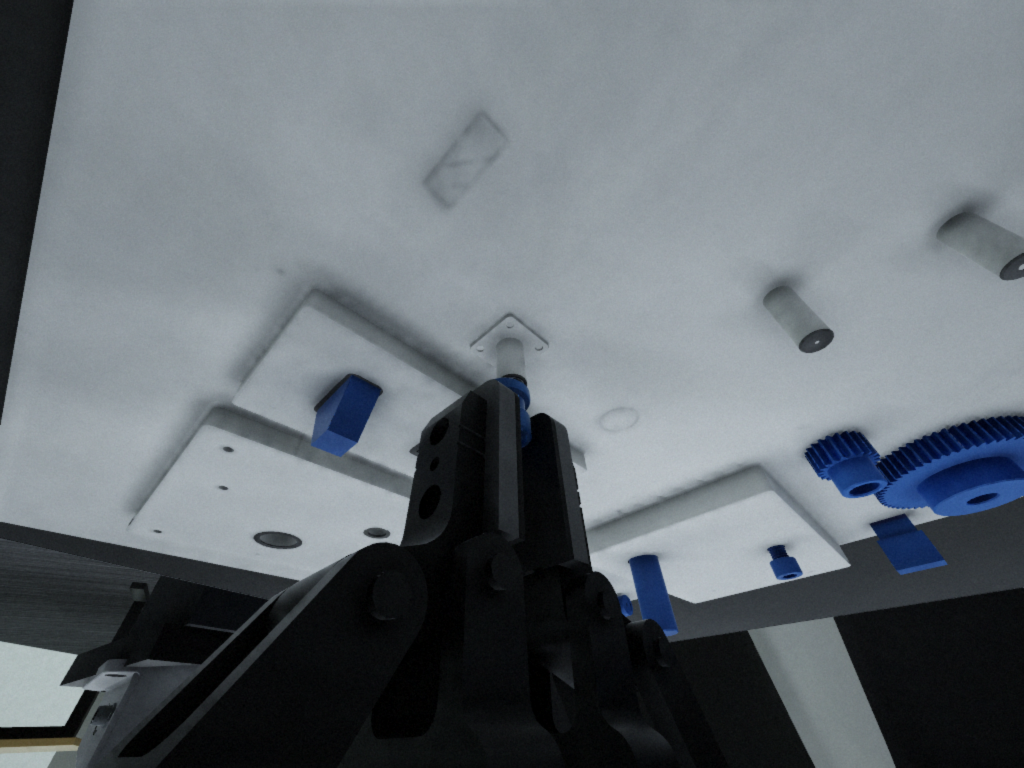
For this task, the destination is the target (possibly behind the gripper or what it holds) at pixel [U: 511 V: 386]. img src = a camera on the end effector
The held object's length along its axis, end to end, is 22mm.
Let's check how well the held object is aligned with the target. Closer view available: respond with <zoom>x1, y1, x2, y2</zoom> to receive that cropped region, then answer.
<zoom>450, 330, 550, 430</zoom>
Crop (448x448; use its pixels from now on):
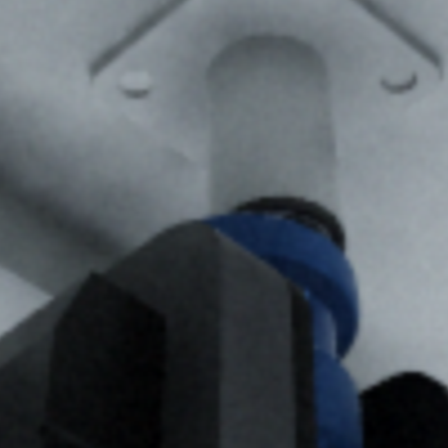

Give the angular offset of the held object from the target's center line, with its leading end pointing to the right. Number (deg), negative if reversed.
0

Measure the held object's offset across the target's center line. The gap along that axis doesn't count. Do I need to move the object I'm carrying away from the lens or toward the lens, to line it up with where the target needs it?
I need to move it toward the lens.

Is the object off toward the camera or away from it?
away

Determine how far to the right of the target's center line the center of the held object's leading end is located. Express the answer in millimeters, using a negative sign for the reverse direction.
-2.3

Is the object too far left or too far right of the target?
left

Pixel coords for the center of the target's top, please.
[277, 251]

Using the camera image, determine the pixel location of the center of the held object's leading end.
[240, 288]

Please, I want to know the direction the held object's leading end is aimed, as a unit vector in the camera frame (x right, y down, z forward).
[-0.03, -0.73, 0.68]

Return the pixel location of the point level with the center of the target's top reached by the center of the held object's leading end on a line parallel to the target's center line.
[240, 283]
